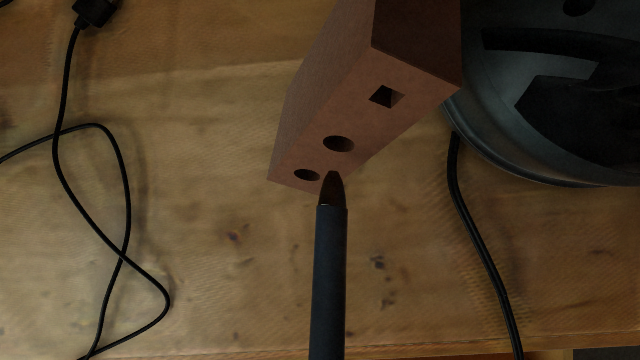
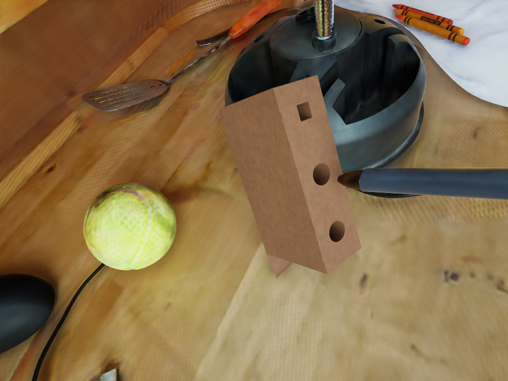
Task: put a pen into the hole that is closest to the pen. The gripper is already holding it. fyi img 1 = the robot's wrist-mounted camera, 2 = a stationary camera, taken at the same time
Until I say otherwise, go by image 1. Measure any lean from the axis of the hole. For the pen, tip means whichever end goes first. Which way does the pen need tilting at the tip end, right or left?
Right
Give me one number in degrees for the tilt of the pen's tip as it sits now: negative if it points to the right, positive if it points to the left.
+6°
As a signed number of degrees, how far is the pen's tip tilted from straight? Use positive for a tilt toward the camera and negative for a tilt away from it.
+7°
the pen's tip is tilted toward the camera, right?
yes
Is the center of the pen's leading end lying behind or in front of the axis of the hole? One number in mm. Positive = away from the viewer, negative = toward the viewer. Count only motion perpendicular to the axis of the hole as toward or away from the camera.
2.5
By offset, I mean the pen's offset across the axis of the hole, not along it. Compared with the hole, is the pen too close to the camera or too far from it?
Too far
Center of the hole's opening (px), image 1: (338, 144)
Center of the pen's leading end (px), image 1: (333, 170)
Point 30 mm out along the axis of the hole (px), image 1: (326, 230)
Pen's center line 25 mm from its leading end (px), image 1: (330, 248)
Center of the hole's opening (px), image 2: (321, 174)
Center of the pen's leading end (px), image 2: (338, 179)
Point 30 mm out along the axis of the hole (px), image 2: (380, 173)
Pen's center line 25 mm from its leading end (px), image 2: (397, 180)
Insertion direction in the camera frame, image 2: [-0.55, -0.03, 0.83]
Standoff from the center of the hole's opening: 8.9 mm
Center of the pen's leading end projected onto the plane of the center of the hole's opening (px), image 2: (323, 179)
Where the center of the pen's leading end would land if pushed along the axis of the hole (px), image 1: (336, 147)
